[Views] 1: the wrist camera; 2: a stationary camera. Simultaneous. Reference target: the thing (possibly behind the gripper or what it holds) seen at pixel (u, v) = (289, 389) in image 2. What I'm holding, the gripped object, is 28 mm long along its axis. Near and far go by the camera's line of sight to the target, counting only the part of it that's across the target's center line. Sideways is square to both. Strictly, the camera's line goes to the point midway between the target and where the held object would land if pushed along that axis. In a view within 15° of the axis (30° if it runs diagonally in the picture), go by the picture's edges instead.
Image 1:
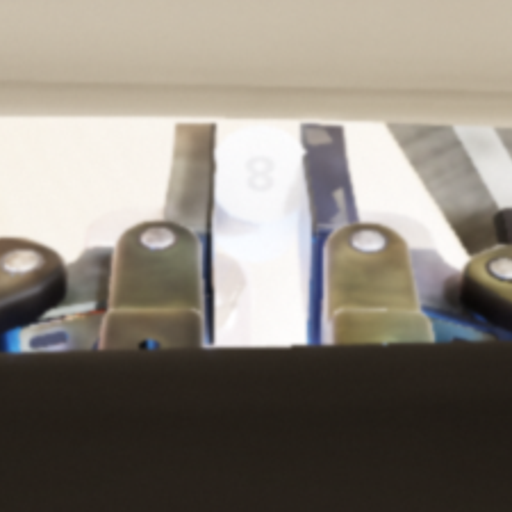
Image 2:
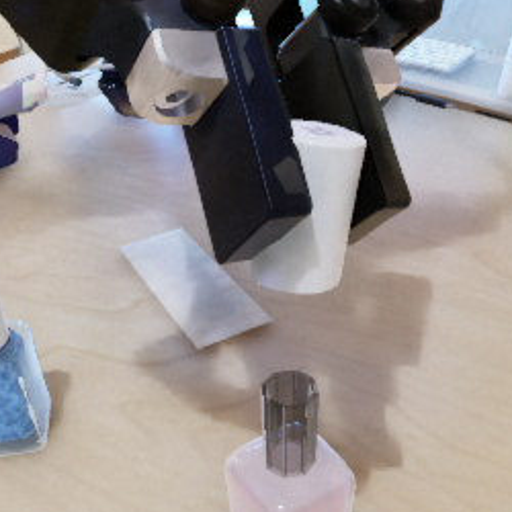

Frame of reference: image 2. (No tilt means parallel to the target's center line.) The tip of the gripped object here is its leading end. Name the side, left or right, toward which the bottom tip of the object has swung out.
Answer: left
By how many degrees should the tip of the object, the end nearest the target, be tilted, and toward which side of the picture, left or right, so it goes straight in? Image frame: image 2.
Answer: 5° to the right
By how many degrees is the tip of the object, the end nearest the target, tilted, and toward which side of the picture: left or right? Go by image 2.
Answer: 5° to the left
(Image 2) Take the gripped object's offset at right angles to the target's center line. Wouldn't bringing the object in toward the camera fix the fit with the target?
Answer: No
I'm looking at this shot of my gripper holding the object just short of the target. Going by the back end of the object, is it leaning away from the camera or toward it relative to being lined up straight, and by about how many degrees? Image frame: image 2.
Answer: Away from the camera, 8°
